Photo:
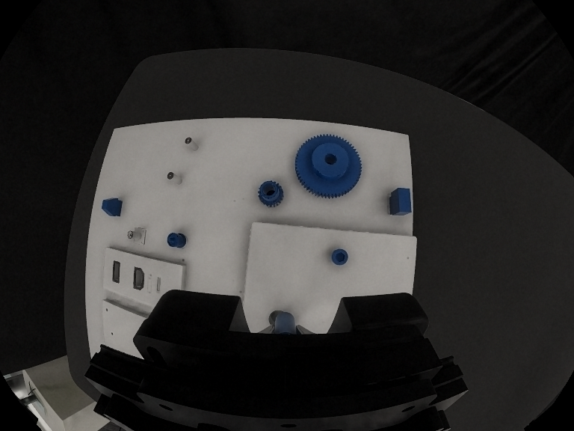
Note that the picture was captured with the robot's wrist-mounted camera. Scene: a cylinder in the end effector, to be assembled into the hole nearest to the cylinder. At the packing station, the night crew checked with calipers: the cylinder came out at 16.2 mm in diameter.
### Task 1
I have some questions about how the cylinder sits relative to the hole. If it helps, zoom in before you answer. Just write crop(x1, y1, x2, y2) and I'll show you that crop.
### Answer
crop(240, 260, 340, 360)
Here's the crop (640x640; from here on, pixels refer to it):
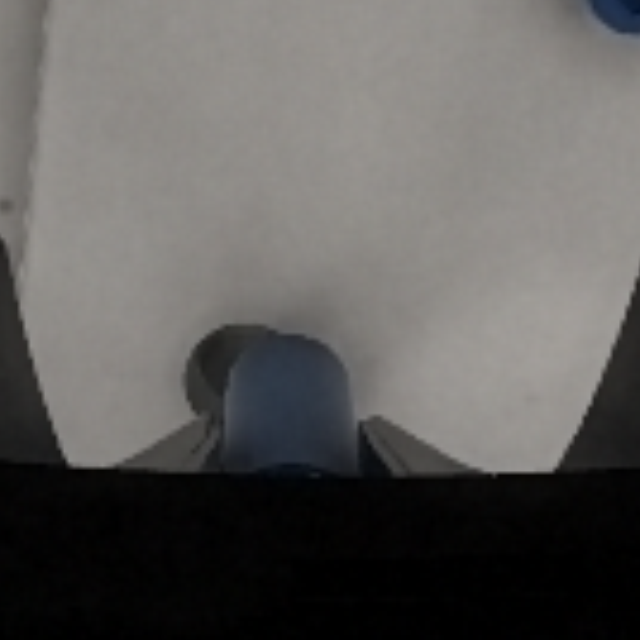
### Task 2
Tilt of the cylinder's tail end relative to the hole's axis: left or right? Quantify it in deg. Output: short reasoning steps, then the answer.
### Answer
Leading end at (288, 389)
30 mm back along its center line: (290, 468)
If it were straight, that would be at (272, 466)
The difference has a component of 17.8 px right
At about 8.96 px/mm, that's 17.8 / 8.96 = 2.0 mm
Its tail end leans asin(2.0 / 30) = 4° that way, so its leading end points left
=> Right, 4 degrees
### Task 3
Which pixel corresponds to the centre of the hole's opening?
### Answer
(246, 382)
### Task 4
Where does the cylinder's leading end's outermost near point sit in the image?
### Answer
(303, 334)
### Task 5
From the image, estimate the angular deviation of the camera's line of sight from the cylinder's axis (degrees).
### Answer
18 degrees
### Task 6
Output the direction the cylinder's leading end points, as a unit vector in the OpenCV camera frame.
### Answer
[-0.01, 0.16, 0.99]
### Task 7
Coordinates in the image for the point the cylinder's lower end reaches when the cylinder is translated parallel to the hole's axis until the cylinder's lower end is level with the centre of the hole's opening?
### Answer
(289, 385)
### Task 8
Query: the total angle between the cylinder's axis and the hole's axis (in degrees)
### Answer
4 degrees
